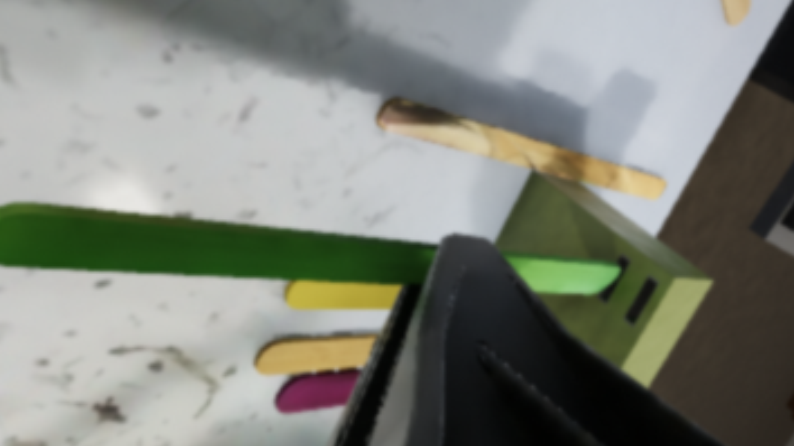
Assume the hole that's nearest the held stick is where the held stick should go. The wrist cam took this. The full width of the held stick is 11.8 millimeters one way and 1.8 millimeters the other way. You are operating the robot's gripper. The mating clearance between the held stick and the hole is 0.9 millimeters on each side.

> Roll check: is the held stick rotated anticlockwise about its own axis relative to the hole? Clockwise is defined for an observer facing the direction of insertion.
no
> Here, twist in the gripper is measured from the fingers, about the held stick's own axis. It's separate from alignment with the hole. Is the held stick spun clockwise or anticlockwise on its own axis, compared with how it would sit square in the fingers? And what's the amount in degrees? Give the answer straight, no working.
0°
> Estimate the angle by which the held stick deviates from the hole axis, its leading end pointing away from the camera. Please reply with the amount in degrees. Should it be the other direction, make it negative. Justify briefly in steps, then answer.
If it were straight, the held stick would be seen about 34° from end-on
It's seen about 32° from end-on
Its back end leans 34 - 32 = 2° nearer to the camera, so its leading end points further from the camera
Answer: 2
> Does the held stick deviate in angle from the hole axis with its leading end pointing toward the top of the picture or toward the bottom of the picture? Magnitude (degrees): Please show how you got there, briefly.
Leading end at [611, 278]
50 mm back along its center line: [490, 269]
If it were straight, that would be at [486, 273]
The difference has a component of 3.6 px toward the top of the picture
At about 4.52 px/mm, that's 3.6 / 4.52 = 0.8 mm
Its back end leans asin(0.8 / 50) = 1° that way, so its leading end points toward the bottom of the picture
Answer: down, 1°
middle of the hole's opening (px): [613, 279]
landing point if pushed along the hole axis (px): [611, 278]
